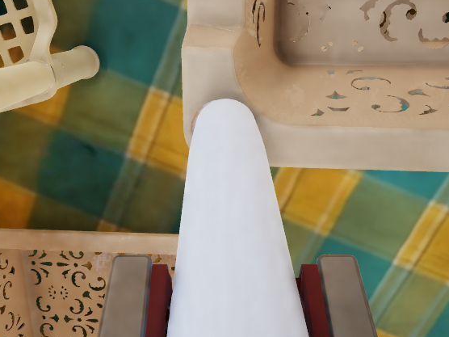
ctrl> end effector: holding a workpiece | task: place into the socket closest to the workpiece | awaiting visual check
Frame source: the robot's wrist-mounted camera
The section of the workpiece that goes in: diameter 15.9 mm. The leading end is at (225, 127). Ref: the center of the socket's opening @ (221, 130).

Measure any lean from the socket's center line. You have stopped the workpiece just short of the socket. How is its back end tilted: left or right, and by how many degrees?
Right, 6°
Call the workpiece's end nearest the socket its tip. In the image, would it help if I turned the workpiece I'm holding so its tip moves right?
Yes
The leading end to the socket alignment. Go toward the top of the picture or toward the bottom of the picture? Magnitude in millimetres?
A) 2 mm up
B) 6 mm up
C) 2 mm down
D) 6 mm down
C
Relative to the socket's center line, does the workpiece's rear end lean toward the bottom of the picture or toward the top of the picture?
down
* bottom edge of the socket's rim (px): (221, 160)
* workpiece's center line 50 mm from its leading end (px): (231, 234)
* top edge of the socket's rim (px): (221, 99)
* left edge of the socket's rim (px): (190, 129)
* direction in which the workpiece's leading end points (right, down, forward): [0.00, -0.46, 0.89]
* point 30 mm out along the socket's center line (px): (207, 163)
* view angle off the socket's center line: 14°
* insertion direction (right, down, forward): [0.11, -0.34, 0.93]
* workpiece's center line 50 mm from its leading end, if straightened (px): (197, 197)
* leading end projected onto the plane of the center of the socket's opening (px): (227, 122)
